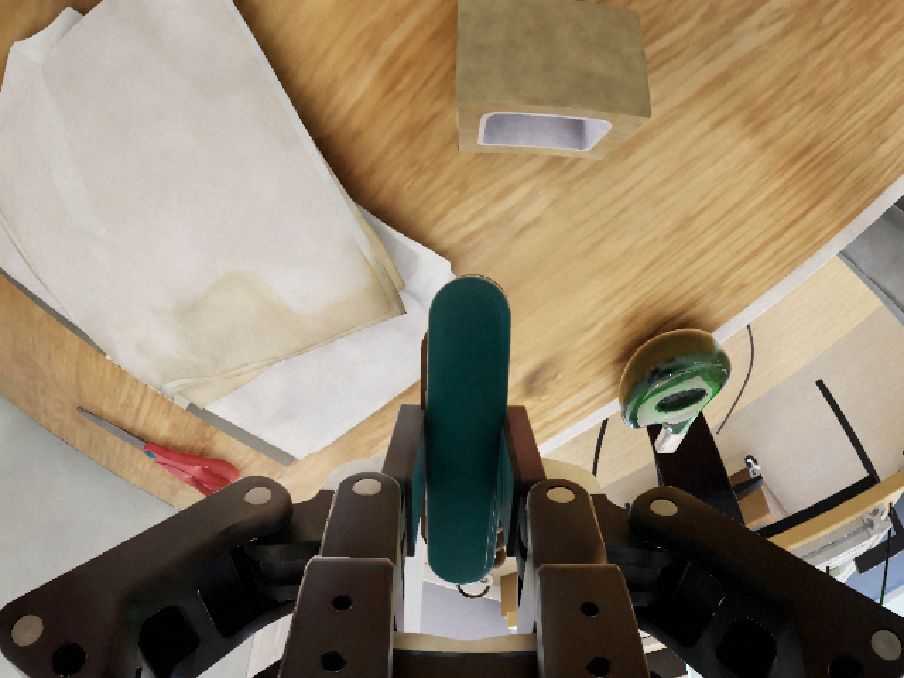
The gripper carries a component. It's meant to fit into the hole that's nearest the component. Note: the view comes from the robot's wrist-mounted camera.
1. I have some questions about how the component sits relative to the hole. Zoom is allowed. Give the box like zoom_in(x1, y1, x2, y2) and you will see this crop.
zoom_in(210, 40, 750, 580)
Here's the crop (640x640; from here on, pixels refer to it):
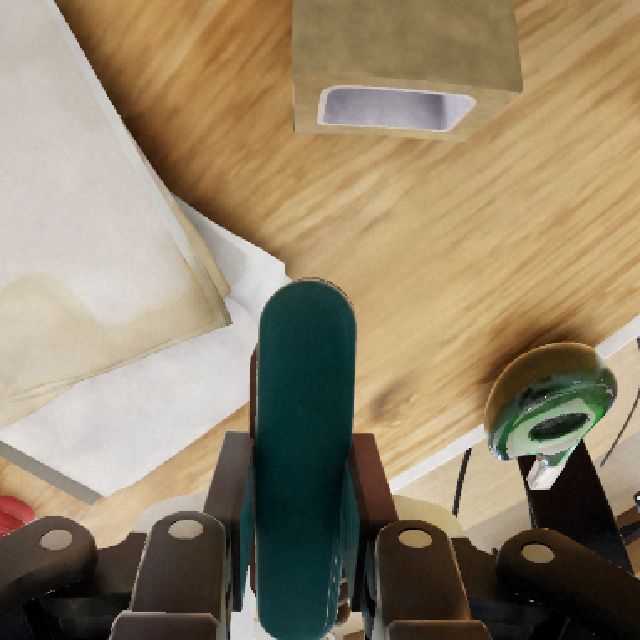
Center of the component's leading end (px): x=310, y=278
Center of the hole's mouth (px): x=393, y=110
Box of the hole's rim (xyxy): [322, 86, 474, 130]
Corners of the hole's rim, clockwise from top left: x=328, y=86, x=474, y=98, x=444, y=130, x=322, y=123
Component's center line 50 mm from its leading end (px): x=304, y=498
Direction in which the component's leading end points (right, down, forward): [0.01, -0.98, -0.19]

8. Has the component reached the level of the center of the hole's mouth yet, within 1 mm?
No
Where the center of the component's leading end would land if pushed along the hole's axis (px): x=312, y=131
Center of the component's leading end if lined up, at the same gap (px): x=393, y=278

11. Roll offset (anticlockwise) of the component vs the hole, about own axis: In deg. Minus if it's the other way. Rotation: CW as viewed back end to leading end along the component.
5

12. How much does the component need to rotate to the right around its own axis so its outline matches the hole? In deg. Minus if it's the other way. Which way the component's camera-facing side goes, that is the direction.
5

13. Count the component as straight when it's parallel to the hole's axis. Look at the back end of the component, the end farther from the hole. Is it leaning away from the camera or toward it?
Away

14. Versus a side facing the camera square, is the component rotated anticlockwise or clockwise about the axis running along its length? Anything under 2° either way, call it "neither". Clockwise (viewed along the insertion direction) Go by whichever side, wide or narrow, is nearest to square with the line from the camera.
Anticlockwise

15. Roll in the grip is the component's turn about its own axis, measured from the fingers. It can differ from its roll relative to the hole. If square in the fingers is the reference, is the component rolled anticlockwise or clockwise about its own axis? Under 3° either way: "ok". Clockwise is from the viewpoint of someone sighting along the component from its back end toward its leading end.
Anticlockwise

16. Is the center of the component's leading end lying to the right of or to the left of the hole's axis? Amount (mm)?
Left, 16.1 mm

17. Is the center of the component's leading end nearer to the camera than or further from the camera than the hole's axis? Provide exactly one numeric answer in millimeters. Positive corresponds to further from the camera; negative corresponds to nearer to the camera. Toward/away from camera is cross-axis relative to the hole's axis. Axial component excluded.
14.2

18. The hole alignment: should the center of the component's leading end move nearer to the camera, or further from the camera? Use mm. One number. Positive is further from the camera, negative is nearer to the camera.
-14.2
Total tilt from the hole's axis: 4°
